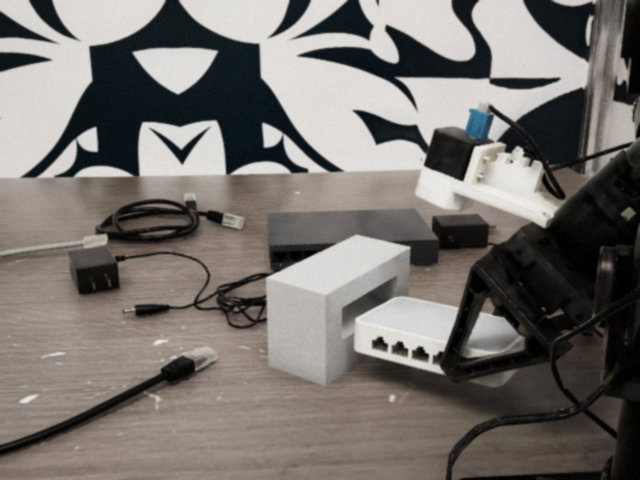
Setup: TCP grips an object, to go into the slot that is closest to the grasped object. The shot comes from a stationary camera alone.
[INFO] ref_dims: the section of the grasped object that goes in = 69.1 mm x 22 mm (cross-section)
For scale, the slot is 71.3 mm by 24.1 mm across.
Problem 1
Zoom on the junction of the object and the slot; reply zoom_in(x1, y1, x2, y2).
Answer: zoom_in(280, 230, 530, 480)
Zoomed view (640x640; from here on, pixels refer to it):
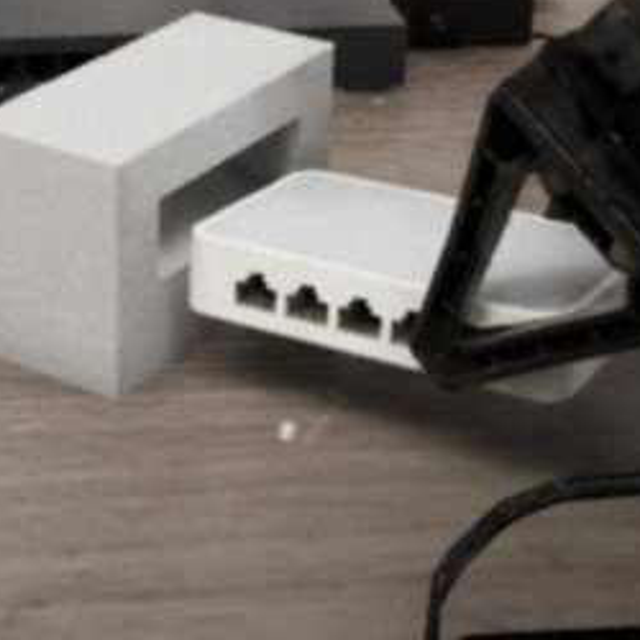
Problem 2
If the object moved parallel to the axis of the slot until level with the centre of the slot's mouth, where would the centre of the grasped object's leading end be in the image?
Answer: [221, 227]
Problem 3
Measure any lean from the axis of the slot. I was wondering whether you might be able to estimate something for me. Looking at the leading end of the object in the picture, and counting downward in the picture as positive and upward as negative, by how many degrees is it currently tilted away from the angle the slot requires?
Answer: +3°
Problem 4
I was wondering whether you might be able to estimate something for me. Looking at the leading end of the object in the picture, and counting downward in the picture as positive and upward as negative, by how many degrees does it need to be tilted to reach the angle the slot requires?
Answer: -3°
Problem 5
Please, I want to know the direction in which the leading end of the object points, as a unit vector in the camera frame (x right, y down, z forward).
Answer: [-0.84, -0.15, 0.53]
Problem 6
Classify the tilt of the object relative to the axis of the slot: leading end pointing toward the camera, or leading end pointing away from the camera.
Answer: toward
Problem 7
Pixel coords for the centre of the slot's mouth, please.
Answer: [232, 195]
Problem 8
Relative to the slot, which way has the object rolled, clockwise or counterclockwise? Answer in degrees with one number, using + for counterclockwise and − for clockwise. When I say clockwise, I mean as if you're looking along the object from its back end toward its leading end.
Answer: -6
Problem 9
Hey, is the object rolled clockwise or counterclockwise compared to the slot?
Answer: clockwise
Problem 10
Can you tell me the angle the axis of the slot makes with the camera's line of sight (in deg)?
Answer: 61°
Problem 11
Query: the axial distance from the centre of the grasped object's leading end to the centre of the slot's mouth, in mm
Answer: 7 mm
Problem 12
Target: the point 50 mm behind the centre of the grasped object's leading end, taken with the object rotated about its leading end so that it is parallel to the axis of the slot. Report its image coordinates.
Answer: [408, 283]
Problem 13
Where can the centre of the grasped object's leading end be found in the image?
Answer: [243, 234]
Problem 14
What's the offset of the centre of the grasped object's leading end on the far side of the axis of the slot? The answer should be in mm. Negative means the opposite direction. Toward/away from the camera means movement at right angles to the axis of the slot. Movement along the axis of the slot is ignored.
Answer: -1
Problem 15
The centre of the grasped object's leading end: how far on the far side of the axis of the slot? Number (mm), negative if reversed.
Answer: -1
